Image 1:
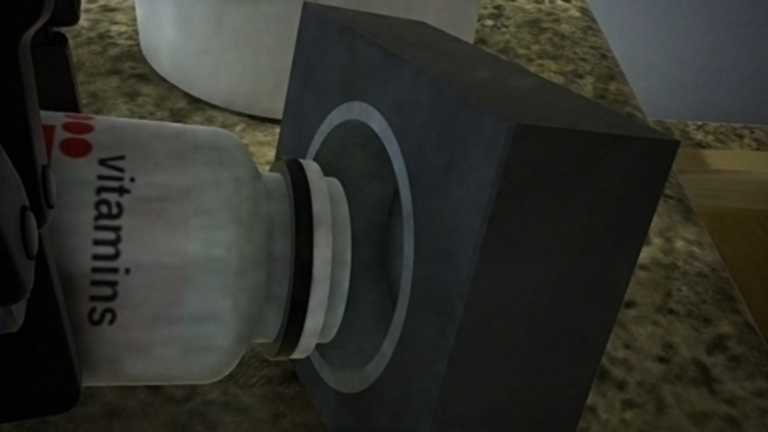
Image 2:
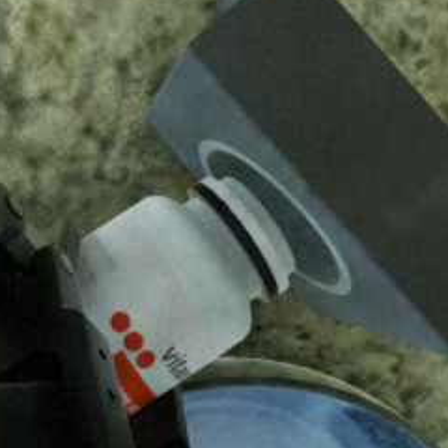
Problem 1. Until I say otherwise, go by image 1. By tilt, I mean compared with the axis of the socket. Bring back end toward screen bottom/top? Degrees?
Toward screen bottom, 2°

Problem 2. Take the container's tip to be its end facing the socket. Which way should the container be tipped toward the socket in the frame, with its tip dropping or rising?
rising

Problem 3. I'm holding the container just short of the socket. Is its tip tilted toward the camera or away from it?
Toward the camera.

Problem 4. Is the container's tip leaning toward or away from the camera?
It's leaning toward the camera.

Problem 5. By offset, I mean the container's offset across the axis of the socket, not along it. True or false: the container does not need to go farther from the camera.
True

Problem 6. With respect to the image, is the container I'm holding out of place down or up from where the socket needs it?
down
